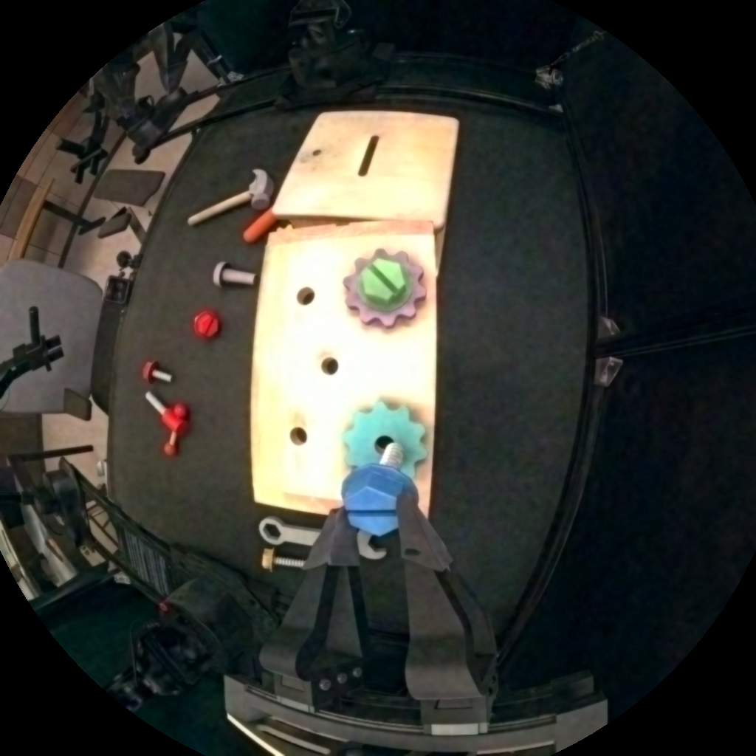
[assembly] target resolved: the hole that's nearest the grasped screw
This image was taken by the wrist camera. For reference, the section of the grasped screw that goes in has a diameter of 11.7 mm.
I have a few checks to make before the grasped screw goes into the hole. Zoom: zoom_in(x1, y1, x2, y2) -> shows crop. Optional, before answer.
zoom_in(340, 410, 440, 510)
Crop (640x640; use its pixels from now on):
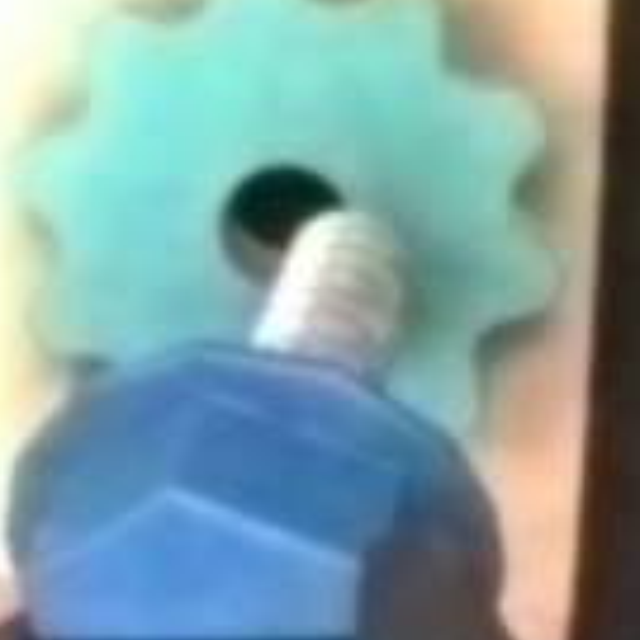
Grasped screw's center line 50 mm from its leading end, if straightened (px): x=296, y=416
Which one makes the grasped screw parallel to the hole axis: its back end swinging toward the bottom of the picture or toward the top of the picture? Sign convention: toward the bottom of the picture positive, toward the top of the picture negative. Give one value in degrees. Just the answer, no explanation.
-15
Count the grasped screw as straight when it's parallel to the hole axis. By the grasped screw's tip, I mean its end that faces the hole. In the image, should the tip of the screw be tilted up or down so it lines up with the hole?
down
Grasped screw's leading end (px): x=348, y=258
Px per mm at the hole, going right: 10.7
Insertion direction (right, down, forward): [0.12, 0.04, 0.99]
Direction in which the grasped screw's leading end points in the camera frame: [0.21, -0.22, 0.95]
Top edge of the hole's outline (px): x=285, y=166
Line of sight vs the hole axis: 13°
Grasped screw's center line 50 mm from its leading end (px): x=232, y=581
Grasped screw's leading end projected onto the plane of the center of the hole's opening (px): x=349, y=252
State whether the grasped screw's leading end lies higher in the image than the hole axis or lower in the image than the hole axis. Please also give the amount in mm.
Lower, 2.2 mm
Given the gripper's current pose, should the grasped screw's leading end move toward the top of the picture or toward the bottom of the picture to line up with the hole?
Up
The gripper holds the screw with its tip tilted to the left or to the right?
The tip is tilted to the right.
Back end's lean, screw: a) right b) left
b
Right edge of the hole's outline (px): x=349, y=230
